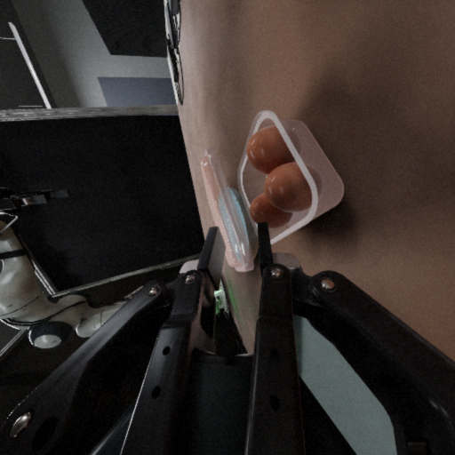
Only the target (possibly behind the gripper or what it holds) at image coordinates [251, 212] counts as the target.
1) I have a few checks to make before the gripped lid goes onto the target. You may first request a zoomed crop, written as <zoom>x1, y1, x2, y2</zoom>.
<zoom>140, 110, 350, 320</zoom>
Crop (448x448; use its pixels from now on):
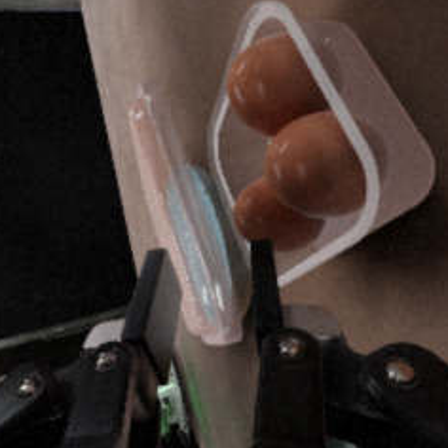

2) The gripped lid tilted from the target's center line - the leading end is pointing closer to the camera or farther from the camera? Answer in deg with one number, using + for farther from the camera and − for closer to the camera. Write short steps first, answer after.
If it were straight, the gripped lid would be seen about 75° from end-on
It's seen about 82° from end-on
Its back end leans 82 - 75 = 7° farther from the camera, so its leading end points closer to the camera
Answer: -7

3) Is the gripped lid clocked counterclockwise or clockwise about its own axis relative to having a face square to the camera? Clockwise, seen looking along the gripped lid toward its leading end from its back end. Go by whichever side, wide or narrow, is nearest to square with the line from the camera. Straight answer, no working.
Counterclockwise
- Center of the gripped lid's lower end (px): (188, 229)
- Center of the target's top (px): (236, 219)
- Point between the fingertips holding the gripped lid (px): (213, 269)
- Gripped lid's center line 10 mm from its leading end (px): (167, 236)
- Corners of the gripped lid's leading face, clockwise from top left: (146, 47), (255, 340), (213, 342), (160, 184)
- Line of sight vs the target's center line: 66°
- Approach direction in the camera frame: [0.94, -0.23, 0.25]
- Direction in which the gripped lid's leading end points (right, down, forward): [0.95, -0.29, 0.11]

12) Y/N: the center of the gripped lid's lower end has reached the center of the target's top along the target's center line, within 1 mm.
No
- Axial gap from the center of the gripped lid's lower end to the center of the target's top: 26.1 mm
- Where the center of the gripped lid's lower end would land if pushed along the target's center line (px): (239, 218)
